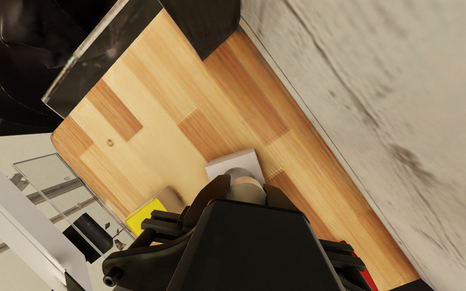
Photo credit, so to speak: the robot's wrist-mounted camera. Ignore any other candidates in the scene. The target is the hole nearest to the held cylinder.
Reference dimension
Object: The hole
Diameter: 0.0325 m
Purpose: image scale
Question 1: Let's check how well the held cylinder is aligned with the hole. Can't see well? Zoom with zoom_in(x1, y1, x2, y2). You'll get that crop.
zoom_in(200, 150, 300, 250)
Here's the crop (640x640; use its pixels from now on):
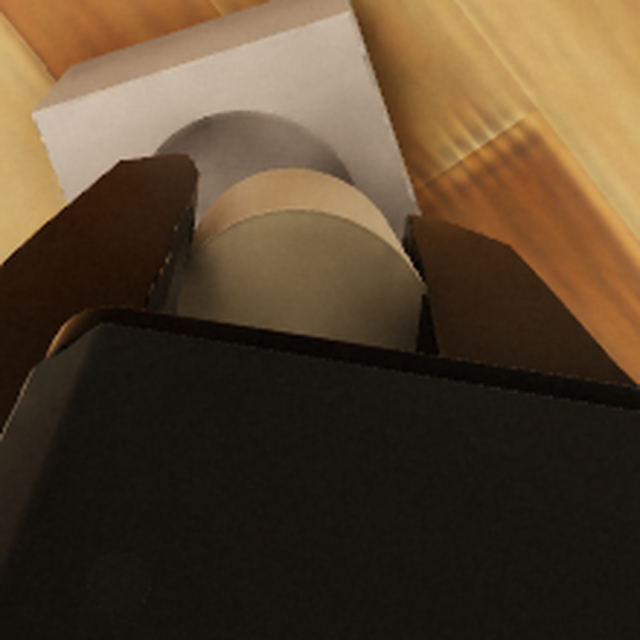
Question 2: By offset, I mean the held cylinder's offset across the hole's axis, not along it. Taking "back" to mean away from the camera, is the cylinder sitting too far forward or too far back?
too far back
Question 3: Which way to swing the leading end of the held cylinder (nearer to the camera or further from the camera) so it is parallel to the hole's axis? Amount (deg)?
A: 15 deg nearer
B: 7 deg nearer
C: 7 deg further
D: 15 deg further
A
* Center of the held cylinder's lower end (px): (293, 277)
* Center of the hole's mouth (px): (246, 218)
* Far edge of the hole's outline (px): (240, 321)
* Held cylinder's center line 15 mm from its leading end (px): (295, 311)
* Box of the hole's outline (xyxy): [134, 110, 360, 322]
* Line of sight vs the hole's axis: 26 deg
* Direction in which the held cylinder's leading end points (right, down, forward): [0.07, 0.08, 0.99]
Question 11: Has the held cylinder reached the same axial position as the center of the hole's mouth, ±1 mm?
No
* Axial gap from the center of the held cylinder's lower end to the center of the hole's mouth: 12.0 mm
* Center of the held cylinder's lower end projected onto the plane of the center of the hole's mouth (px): (293, 234)
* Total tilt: 15 deg
